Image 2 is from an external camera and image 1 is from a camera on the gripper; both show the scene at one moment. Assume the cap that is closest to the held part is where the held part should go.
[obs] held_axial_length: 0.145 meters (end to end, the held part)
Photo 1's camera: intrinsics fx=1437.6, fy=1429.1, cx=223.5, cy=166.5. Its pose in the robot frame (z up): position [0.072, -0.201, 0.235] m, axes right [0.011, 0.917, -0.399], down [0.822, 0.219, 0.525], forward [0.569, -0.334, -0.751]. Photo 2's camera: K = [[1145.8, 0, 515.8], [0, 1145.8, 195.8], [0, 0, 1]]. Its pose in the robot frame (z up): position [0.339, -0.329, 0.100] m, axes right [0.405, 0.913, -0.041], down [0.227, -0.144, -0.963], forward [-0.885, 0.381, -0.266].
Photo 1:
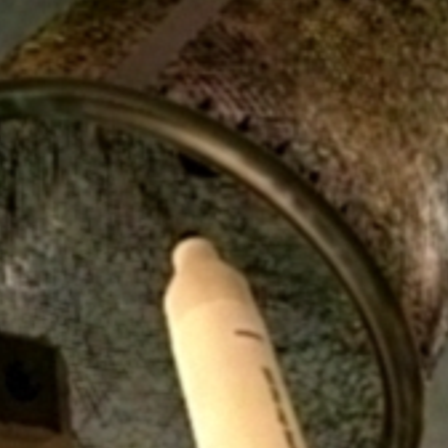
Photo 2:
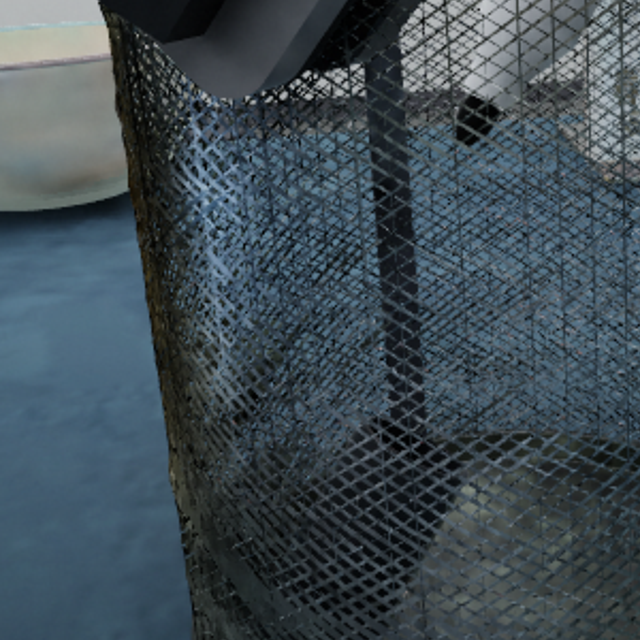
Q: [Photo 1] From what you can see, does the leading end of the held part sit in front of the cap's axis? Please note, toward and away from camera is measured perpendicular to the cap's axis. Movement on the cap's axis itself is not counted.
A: Yes
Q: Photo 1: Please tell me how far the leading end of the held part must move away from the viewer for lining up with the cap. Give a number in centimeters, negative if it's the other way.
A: +0.96
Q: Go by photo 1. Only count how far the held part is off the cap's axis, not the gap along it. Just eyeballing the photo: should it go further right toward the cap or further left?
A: It should go further right.
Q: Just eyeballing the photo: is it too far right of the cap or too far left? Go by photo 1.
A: It's too far left.
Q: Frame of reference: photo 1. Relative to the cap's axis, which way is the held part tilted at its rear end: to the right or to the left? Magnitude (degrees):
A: Right, 1°
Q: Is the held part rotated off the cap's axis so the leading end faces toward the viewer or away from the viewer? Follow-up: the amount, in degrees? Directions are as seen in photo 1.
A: Away, 1°
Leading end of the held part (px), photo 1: (187, 232)
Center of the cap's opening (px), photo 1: (212, 149)
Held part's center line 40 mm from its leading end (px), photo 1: (237, 398)
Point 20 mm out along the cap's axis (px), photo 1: (232, 212)
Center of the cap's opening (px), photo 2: (415, 446)
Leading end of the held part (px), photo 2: (460, 146)
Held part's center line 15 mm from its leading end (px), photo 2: (519, 37)
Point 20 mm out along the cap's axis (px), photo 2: (495, 299)
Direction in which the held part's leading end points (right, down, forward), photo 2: [-0.48, 0.88, -0.02]
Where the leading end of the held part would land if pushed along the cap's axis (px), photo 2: (327, 394)
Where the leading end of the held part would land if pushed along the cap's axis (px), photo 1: (157, 120)
